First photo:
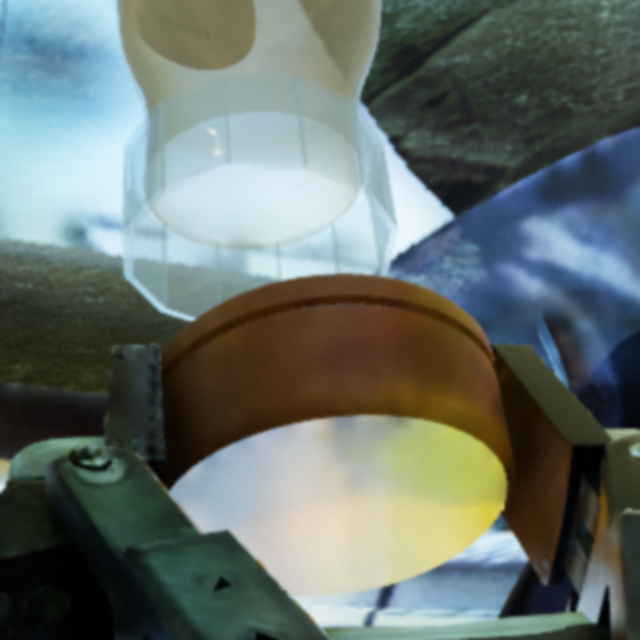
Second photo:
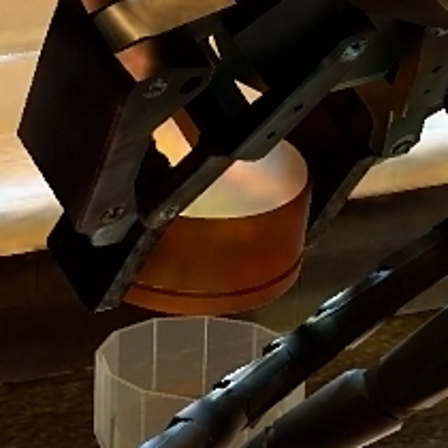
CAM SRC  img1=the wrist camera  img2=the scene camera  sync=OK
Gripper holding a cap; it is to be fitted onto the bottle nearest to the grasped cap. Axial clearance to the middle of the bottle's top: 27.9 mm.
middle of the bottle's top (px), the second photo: (200, 357)
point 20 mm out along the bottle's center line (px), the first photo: (266, 354)

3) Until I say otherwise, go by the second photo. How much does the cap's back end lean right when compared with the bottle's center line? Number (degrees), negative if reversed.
+6
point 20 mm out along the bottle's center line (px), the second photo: (203, 276)
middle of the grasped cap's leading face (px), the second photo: (182, 255)
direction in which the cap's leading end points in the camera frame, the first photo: [-0.01, -0.69, 0.72]
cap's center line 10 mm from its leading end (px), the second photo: (188, 217)
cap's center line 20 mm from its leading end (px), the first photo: (335, 496)
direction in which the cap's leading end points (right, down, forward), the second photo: [-0.14, 0.85, 0.51]

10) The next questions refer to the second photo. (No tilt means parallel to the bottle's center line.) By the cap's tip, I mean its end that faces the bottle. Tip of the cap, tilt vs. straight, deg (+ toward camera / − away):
-7°

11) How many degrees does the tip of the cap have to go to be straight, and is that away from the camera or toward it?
7°, toward the camera
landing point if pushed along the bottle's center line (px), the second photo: (179, 369)
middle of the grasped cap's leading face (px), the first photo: (321, 389)
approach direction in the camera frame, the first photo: [-0.01, -0.80, 0.61]

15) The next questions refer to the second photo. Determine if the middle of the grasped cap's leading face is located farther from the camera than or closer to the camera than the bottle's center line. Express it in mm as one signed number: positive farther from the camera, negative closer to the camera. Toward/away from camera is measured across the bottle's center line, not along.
-7
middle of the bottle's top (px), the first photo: (259, 254)
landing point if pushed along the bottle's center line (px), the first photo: (307, 247)

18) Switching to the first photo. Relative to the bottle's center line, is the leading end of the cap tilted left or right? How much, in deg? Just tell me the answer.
left, 1°

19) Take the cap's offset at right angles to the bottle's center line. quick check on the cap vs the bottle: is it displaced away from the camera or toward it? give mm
toward the camera, 1 mm
